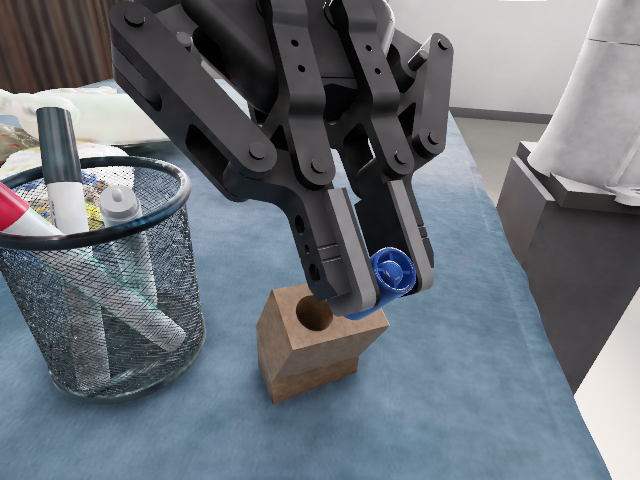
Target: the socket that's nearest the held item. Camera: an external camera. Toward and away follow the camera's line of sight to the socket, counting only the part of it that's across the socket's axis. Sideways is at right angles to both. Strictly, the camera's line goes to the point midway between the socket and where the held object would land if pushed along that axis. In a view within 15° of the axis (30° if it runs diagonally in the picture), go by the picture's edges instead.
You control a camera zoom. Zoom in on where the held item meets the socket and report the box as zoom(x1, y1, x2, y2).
zoom(250, 230, 460, 440)
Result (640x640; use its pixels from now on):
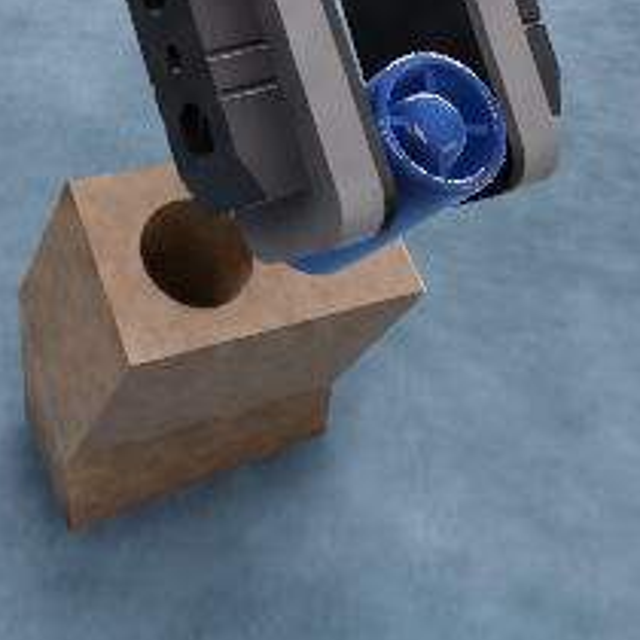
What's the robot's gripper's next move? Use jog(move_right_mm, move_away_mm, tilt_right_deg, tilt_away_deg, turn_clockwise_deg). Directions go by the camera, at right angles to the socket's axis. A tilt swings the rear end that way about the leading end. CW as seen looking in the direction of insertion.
jog(-9.1, 5.7, -9, 7, 0)
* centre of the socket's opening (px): x=197, y=252
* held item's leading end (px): x=311, y=210
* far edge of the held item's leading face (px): x=343, y=164
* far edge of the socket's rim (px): x=226, y=212
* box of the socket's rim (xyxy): [139, 199, 253, 308]
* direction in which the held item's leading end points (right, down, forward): [-0.37, 0.42, 0.83]
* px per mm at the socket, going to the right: 6.9
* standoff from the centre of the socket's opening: 31.8 mm
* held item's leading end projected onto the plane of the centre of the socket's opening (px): x=229, y=317
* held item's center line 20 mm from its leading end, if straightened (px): x=378, y=122
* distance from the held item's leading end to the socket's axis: 10.7 mm
